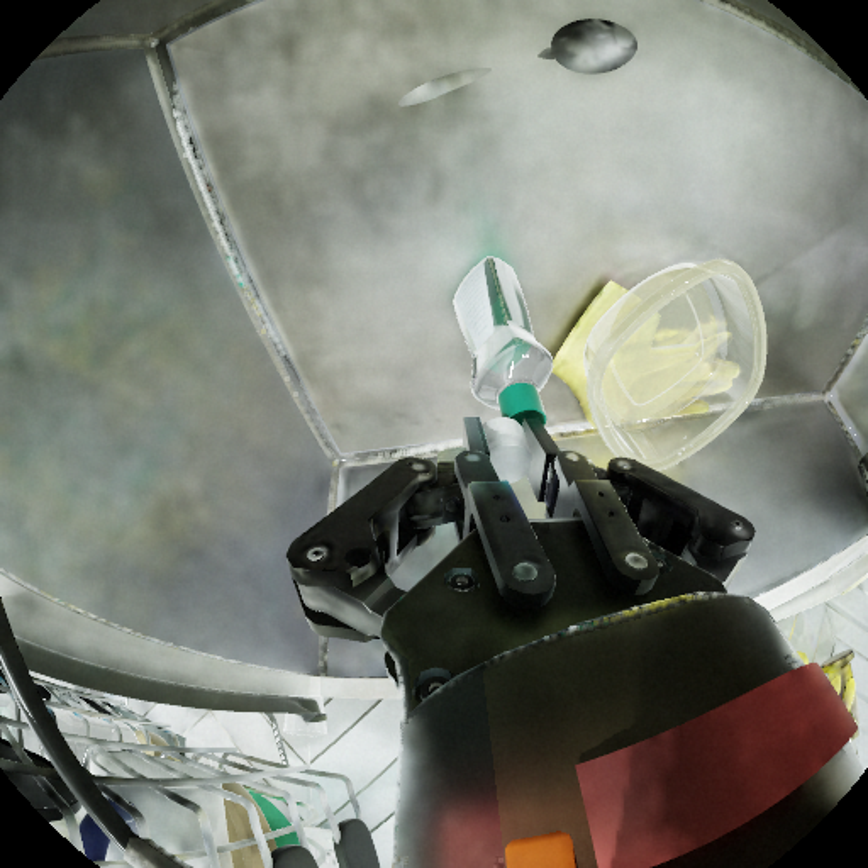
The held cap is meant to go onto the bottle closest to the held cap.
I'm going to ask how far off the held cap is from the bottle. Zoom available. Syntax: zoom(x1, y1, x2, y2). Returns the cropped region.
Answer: zoom(420, 340, 590, 510)
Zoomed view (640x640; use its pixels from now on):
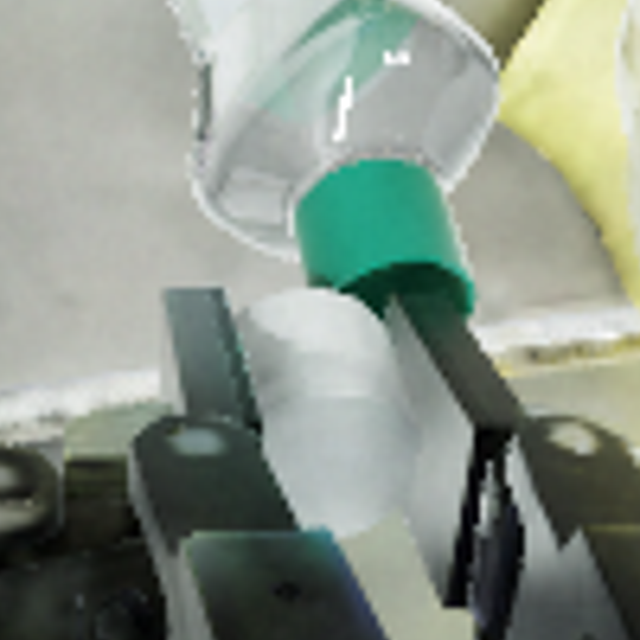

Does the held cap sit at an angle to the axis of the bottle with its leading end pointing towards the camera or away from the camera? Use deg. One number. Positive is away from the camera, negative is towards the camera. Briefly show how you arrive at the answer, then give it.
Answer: If it were straight, the held cap would be seen about 54° from end-on
It's seen about 41° from end-on
Its back end leans 54 - 41 = 13° towards the camera, so its leading end points away from the camera
Final answer: 13

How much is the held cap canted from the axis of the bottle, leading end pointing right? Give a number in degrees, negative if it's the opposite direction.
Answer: -2

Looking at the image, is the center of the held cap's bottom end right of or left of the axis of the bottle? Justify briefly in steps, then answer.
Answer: Leading end at [297, 366], bottle at [396, 311]
Gap along the axis ≈ 4.9 mm
Pushed straight on, it lands at [290, 334]
Its miss has a component of 108.5 px left
Scale that way ≈ 8.22 px/mm
Offset = 108.5 / 8.22 = 13.2 mm
Final answer: Left
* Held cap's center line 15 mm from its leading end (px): [318, 451]
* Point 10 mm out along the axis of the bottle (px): [414, 377]
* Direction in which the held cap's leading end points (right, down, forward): [-0.03, -0.63, 0.78]
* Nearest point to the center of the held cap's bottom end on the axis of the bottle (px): [405, 343]
